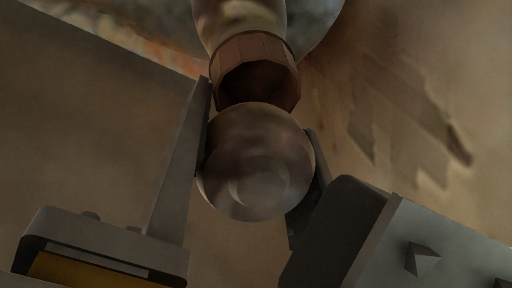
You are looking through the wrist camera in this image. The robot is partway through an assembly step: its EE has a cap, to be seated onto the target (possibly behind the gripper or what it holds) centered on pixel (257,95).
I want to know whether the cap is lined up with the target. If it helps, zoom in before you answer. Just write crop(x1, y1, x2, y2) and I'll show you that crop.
crop(120, 0, 380, 260)
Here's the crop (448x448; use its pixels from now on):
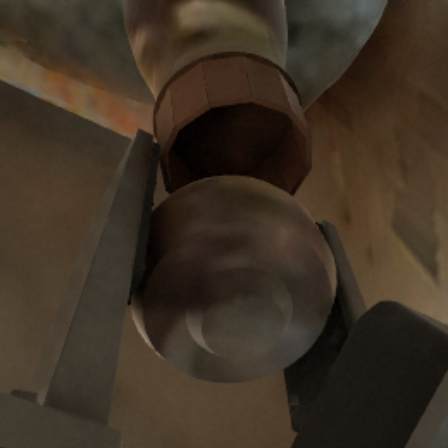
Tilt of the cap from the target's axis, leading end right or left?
left
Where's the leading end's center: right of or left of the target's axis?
left
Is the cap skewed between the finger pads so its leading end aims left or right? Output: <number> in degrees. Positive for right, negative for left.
0
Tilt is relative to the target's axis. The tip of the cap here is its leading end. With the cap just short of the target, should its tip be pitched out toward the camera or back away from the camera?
Out toward the camera
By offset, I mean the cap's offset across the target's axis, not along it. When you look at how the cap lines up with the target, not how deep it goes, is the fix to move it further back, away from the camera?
No
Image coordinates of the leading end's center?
(226, 260)
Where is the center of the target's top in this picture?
(236, 164)
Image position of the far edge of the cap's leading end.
(242, 332)
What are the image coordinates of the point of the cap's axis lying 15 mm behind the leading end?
(235, 295)
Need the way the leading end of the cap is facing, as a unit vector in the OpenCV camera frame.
[-0.13, -0.46, 0.88]
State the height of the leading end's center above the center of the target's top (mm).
20.4
